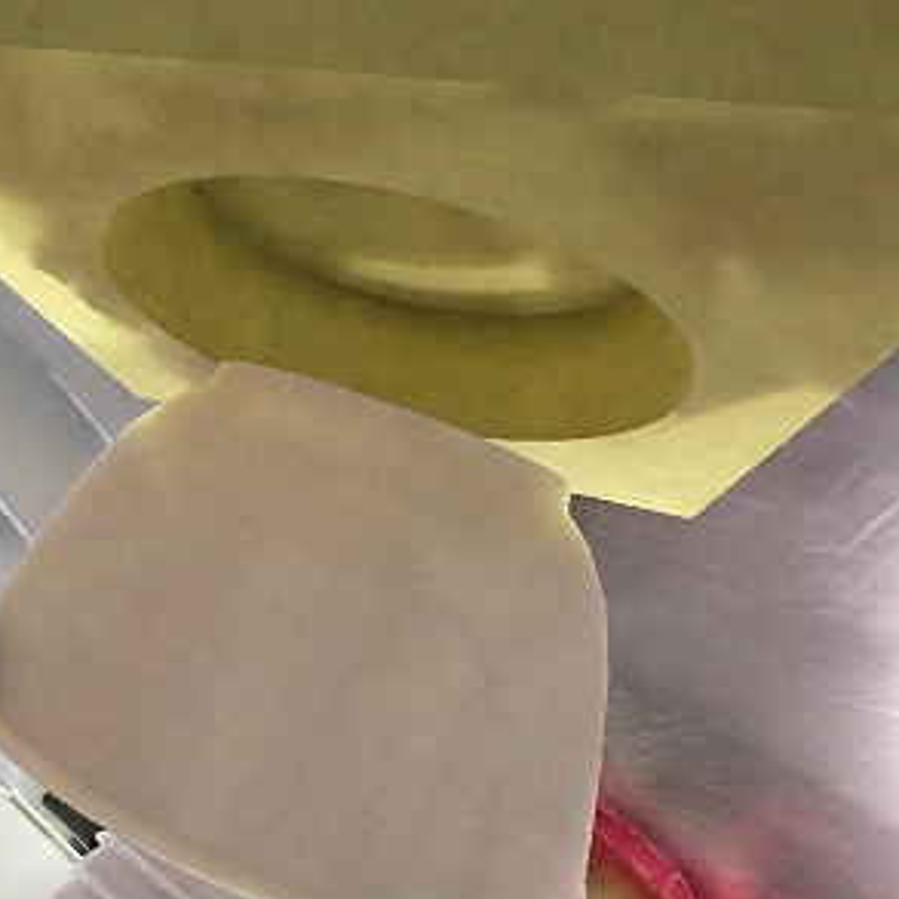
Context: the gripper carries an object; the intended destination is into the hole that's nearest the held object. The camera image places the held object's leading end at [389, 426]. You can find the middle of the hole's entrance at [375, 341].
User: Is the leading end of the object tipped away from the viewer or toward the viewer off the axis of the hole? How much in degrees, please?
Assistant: 10° toward
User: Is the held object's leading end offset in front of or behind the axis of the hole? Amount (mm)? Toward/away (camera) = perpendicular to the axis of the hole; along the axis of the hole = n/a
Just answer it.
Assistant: 1.1 mm behind
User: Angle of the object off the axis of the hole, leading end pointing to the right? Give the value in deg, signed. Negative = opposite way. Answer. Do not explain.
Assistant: 5
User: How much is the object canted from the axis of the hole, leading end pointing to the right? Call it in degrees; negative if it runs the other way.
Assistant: 5
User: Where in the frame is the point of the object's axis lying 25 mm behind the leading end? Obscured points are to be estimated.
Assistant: [325, 592]
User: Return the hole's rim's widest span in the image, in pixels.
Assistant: 612
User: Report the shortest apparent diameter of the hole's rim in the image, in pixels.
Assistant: 227
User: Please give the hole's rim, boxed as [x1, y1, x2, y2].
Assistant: [100, 174, 696, 441]
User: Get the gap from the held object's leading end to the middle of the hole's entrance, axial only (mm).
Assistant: 10.8
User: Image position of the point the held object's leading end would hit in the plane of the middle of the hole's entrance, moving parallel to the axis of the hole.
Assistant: [411, 353]
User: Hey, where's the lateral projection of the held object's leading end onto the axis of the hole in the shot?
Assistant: [353, 414]
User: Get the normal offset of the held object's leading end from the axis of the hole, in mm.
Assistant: 5.3
